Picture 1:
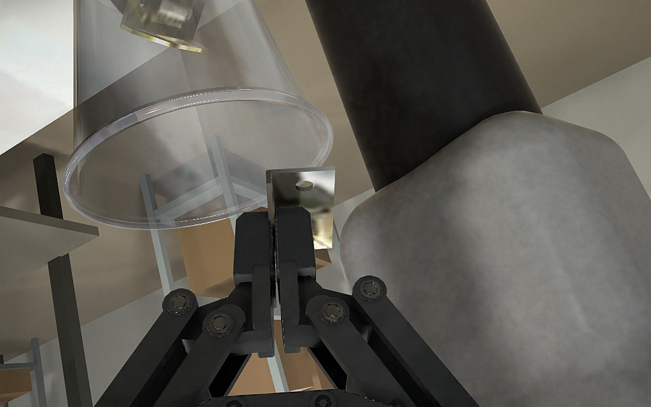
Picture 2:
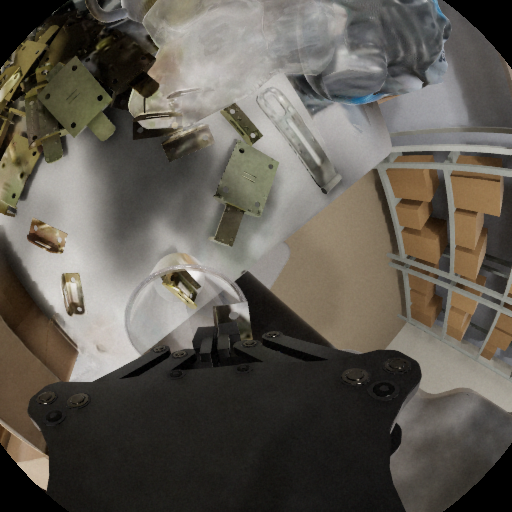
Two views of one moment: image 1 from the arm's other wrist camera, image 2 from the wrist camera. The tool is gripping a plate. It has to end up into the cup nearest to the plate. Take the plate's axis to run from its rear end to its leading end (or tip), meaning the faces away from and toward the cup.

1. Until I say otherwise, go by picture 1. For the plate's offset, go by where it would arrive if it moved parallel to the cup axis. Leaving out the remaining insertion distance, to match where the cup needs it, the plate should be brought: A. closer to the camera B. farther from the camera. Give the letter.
A

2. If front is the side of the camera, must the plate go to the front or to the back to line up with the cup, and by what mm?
To the front, 5.0 mm.

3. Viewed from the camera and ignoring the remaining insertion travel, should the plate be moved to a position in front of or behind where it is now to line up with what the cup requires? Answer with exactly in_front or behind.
in_front

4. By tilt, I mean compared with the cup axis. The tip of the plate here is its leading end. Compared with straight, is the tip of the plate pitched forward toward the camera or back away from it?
The tip is pitched back away from the camera.

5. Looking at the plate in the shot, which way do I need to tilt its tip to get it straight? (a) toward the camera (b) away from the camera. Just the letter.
a

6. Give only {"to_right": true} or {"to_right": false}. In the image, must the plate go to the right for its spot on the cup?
{"to_right": false}

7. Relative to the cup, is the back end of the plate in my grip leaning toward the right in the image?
No

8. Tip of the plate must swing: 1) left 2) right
1

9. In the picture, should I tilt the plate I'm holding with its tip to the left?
Yes
